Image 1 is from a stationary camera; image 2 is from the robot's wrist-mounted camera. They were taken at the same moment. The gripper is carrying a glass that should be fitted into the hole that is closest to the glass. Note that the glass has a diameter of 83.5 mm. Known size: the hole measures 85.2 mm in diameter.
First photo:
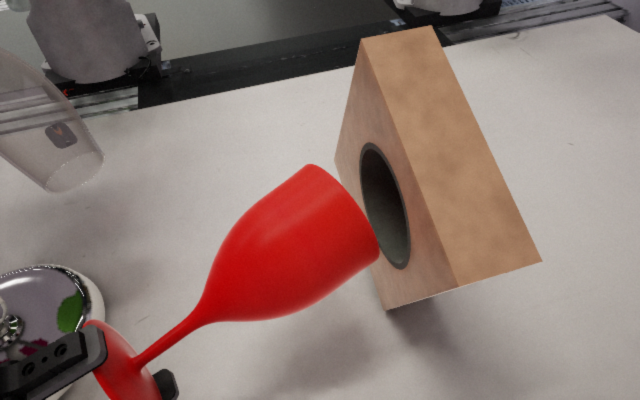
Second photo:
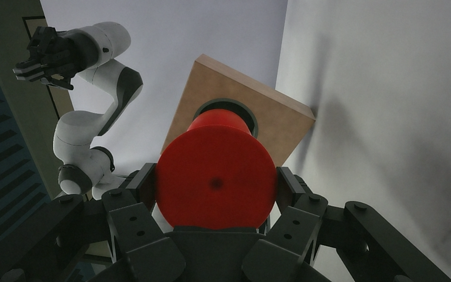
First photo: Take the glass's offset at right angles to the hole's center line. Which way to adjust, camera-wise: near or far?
Far.

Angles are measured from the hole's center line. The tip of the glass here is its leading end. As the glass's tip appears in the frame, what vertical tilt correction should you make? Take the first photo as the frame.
Tip tilted down

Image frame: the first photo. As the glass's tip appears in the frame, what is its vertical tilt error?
Tip tilted up

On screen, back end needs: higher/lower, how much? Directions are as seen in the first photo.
Higher, 21°

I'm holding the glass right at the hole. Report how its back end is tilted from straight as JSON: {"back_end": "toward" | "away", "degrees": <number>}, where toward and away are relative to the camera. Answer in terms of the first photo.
{"back_end": "toward", "degrees": 7}

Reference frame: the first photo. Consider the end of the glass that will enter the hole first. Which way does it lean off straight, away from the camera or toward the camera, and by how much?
Away from the camera, 7°

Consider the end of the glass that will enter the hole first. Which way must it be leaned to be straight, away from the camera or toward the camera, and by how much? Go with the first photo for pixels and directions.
Toward the camera, 7°

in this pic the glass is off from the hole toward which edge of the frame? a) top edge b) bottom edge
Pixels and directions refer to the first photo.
a

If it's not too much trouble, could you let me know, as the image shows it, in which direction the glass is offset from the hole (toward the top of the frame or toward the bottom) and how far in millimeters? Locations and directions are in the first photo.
Toward the top of the frame, 2.8 mm
